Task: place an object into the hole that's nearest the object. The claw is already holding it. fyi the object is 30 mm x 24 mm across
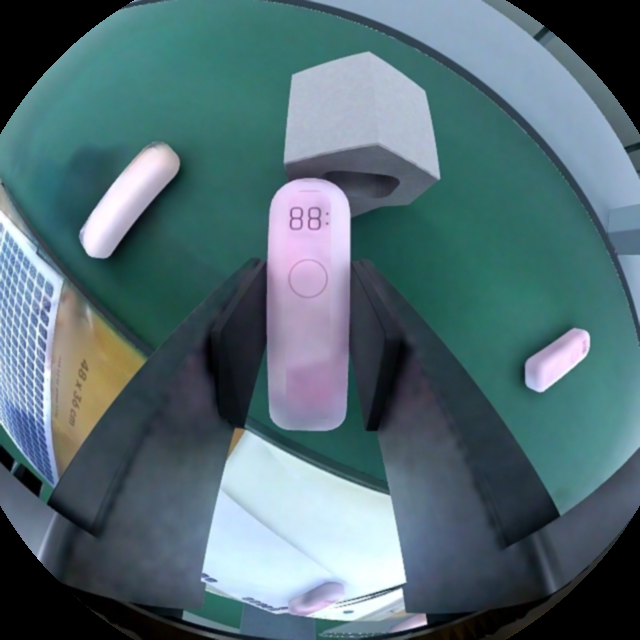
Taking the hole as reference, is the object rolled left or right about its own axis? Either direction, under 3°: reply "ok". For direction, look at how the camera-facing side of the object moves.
ok
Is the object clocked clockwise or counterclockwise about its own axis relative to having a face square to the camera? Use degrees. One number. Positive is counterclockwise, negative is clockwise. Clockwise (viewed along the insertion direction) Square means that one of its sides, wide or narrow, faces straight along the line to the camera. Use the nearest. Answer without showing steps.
1
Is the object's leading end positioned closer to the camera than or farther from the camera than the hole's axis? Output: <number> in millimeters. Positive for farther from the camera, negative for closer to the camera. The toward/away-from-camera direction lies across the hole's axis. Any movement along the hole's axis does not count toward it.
-4
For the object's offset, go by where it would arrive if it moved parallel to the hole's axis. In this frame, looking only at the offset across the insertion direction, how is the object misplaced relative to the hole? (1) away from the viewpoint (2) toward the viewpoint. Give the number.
2
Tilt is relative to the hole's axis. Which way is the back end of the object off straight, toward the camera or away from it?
Toward the camera, by 2°.
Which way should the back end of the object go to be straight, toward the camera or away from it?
Away from the camera, by 2°.
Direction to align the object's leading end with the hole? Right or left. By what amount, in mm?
Right, 19 mm
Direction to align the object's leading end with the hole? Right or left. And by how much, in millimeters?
Right, 19 mm
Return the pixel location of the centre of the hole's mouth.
(358, 185)
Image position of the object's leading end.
(310, 185)
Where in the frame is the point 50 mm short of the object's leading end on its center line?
(308, 308)
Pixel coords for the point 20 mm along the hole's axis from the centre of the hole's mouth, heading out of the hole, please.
(358, 230)
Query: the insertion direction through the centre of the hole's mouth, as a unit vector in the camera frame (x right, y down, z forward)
[0.02, -0.99, -0.11]
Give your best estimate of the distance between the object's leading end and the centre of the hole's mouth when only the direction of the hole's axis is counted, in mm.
2 mm
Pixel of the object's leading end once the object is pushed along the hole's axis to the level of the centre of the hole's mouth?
(310, 181)
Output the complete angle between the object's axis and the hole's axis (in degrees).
2°
